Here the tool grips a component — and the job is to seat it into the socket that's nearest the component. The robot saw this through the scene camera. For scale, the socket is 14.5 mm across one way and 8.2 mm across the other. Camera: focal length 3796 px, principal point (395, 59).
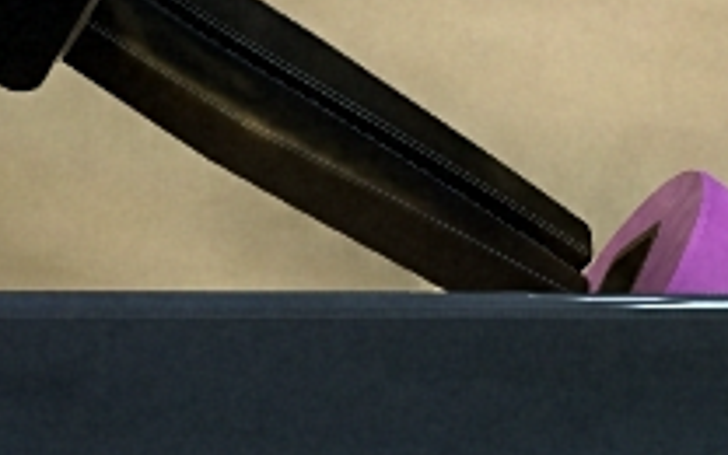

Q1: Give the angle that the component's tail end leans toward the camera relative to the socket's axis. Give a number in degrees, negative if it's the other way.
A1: 1

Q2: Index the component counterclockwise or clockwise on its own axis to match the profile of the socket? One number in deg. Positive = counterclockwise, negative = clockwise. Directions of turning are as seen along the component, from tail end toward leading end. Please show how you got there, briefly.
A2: Across its leading end, its midline runs from (555, 317) to (598, 274)
Matched to the socket, that would run from (559, 308) to (594, 283)
So it's rolled about 19° counterclockwise
Answer: -19

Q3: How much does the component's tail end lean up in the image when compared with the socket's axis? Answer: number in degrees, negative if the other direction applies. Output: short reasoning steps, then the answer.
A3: Leading end at (577, 296)
30 mm back along its center line: (271, 91)
If it were straight, that would be at (268, 95)
The difference has a component of 5.6 px up in the image
At about 12.56 px/mm, that's 5.6 / 12.56 = 0.4 mm
Its tail end leans asin(0.4 / 30) = 1° that way, so its leading end points down in the image
Answer: 1

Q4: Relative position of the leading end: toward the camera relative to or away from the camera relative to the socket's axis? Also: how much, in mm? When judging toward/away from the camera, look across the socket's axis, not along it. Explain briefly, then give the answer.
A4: Leading end at (577, 296), socket at (602, 316)
Gap along the axis ≈ 2.1 mm
Pushed straight in, it lands at (598, 310)
Its miss has a component of 6.6 px away from the camera
Scale that way ≈ 2.82 px/mm
Offset = 6.6 / 2.82 = 2.3 mm
Answer: Away, 2.3 mm

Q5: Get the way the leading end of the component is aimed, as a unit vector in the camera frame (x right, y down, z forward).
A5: [0.82, 0.55, 0.16]

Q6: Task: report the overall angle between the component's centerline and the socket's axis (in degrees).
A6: 1°
